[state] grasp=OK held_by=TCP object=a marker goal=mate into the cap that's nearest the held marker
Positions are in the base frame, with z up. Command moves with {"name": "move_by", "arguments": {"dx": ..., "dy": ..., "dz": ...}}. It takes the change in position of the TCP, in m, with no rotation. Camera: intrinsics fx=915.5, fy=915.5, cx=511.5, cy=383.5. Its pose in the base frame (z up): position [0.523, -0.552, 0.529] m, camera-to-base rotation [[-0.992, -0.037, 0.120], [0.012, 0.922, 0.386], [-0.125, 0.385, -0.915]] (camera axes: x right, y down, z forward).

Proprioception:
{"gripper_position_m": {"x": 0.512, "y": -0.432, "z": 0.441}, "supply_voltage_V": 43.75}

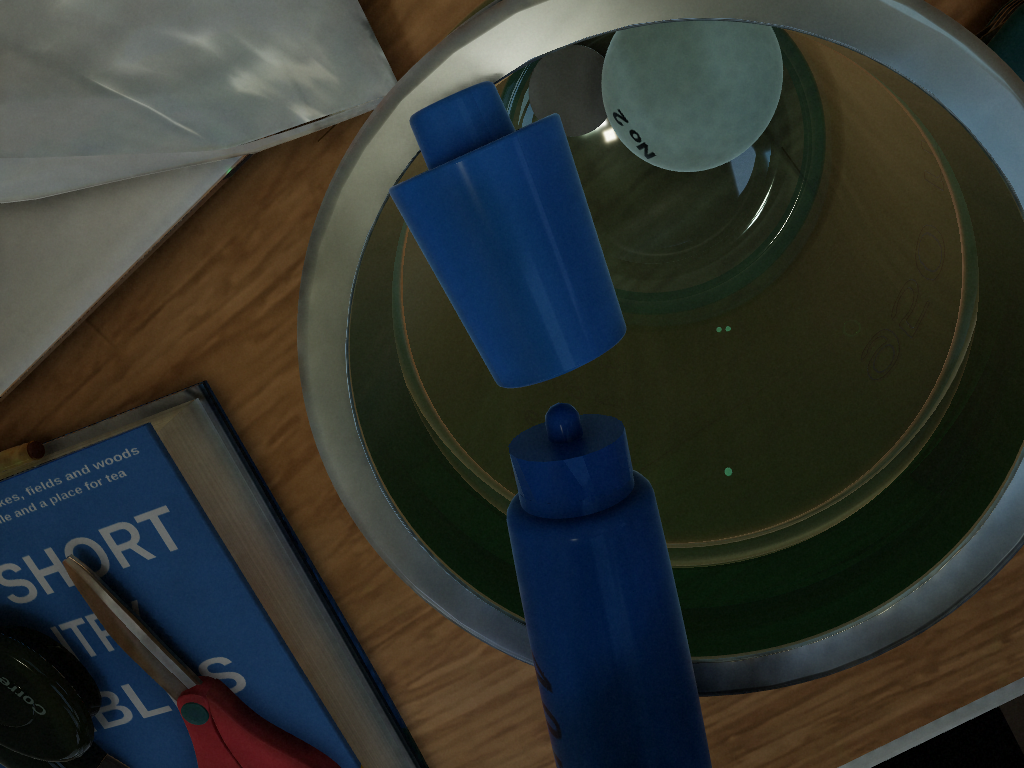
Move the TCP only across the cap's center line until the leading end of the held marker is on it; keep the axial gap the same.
{"name": "move_by", "arguments": {"dx": -0.002, "dy": -0.001, "dz": 0.000}}
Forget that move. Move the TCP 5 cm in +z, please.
{"name": "move_by", "arguments": {"dx": 0.000, "dy": 0.000, "dz": 0.050}}
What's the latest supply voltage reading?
43.75 V
